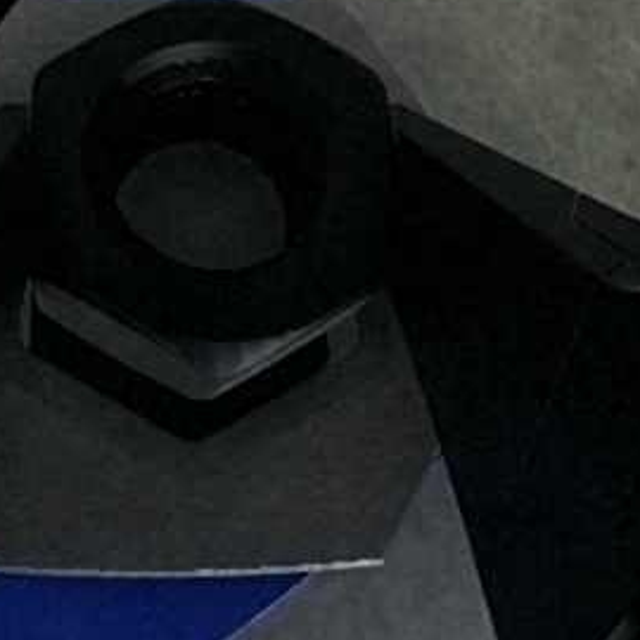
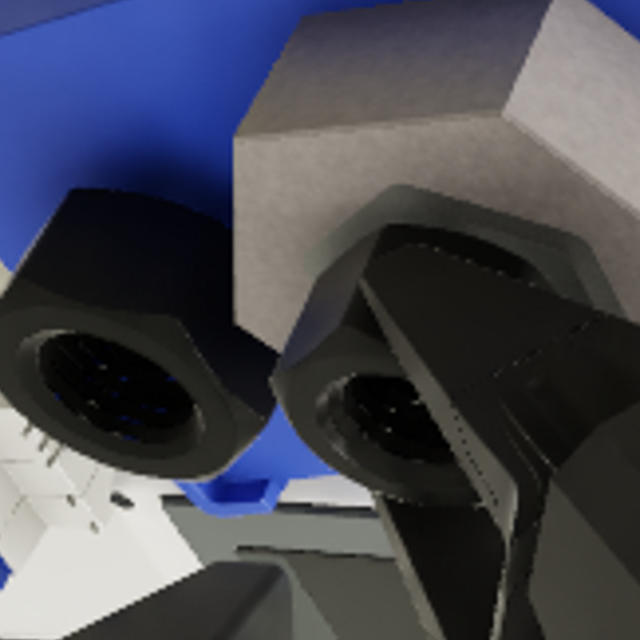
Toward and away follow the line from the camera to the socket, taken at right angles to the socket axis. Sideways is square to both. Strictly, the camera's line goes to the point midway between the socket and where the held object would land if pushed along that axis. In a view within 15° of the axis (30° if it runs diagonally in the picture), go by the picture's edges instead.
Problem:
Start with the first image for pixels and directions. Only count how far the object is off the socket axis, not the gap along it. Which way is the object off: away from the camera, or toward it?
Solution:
away
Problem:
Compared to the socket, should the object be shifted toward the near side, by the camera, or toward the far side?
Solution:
Toward the near side, 3 mm.
